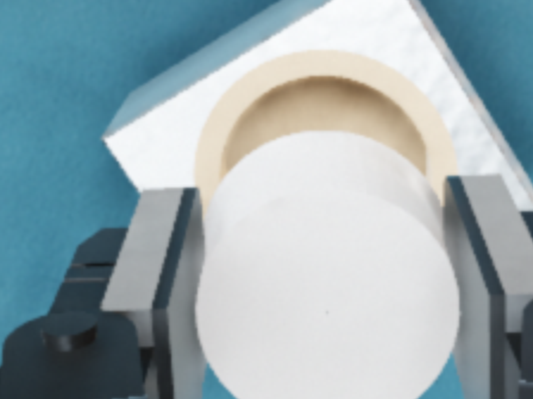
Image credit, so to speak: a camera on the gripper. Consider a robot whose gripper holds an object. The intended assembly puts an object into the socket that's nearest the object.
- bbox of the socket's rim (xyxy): [219, 75, 432, 280]
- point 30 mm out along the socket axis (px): (323,250)
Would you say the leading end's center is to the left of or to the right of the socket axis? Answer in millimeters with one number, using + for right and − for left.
0.3
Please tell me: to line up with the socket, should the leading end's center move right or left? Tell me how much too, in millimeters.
left, 0.3 mm
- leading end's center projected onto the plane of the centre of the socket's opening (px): (327,168)
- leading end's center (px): (326,252)
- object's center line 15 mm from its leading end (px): (327,300)
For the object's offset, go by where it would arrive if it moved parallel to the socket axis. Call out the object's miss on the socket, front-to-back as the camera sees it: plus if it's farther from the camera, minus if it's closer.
-1.9 mm
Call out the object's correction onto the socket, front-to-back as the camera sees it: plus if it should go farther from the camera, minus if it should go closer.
+1.9 mm
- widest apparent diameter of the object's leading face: 252 px
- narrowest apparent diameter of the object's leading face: 237 px
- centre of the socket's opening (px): (325,179)
